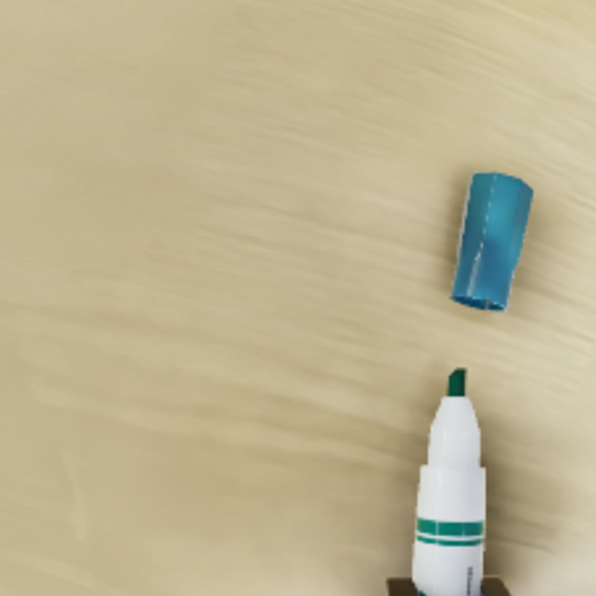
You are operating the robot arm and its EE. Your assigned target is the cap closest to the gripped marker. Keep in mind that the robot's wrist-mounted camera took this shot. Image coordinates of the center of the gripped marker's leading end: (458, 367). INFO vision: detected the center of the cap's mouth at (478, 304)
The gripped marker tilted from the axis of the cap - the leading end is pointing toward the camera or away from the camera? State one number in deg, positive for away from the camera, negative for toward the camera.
0

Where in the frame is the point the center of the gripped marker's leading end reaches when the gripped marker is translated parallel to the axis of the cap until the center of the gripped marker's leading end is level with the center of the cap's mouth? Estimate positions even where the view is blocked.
(472, 301)

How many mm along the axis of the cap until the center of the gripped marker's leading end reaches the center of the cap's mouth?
17.0 mm

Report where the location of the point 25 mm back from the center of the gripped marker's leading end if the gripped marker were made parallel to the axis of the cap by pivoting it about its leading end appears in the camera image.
(438, 466)

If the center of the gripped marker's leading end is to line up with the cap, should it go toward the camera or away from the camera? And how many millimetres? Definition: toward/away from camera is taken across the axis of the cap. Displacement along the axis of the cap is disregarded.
Can't tell exactly from this view: somewhere between 2.0 mm toward and 13.0 mm away. I'd look again from closer, or from another side.

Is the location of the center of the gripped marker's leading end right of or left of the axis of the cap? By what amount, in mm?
1.6 mm left

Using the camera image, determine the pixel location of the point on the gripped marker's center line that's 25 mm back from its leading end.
(454, 468)
